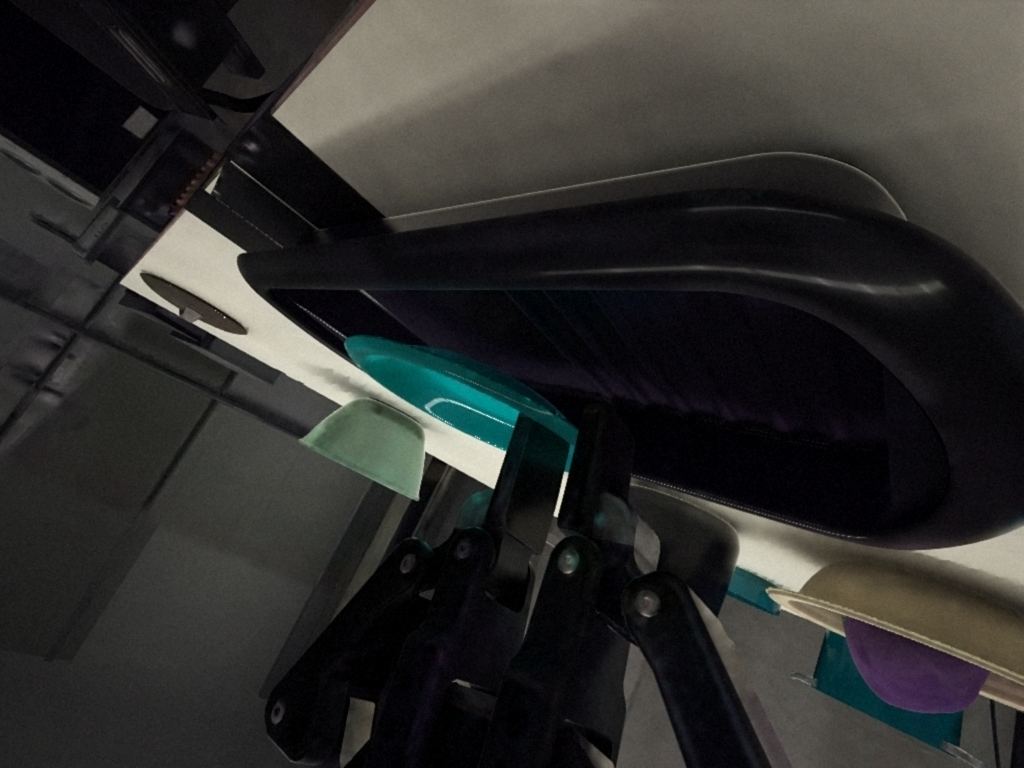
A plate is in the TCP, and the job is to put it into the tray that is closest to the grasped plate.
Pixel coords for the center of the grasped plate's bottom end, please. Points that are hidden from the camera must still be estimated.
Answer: (489, 389)
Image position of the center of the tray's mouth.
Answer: (518, 398)
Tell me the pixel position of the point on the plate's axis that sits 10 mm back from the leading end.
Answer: (477, 413)
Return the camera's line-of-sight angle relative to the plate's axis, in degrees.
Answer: 76°
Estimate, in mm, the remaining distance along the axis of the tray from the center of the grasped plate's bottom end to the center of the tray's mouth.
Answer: 1.4 mm
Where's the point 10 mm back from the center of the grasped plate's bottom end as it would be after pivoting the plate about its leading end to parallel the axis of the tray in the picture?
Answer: (476, 413)
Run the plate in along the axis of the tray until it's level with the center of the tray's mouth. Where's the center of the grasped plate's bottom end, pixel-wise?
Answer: (490, 385)
